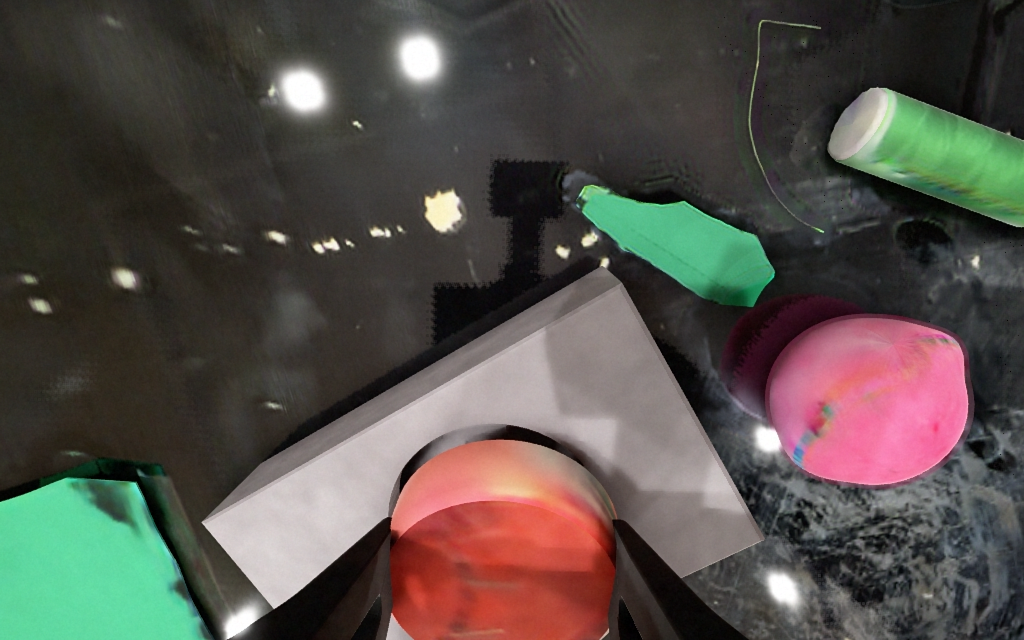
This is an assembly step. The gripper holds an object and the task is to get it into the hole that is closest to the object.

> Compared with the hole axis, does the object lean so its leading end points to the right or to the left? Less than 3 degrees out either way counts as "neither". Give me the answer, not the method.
neither

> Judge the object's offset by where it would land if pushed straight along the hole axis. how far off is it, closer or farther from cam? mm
closer, 3.8 mm

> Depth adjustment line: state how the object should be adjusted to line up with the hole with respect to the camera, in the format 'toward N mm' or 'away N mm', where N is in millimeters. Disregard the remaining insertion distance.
away 3.8 mm

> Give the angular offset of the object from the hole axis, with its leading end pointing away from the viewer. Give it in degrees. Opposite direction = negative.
-8

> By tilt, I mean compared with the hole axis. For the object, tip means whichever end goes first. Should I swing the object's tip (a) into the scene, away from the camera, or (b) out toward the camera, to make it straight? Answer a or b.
a

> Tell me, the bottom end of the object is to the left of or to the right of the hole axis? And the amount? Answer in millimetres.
Right, 2.6 mm

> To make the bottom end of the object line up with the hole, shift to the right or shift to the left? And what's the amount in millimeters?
Left, 2.6 mm
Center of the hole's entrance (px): (495, 523)
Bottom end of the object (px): (505, 527)
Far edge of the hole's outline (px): (488, 612)
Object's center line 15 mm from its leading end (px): (501, 581)
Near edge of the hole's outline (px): (503, 424)
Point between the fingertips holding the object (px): (503, 541)
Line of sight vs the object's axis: 45 degrees
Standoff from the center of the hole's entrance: 6.2 mm
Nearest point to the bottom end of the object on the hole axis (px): (493, 539)
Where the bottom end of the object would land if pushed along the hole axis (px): (506, 511)
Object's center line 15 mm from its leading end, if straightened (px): (502, 573)
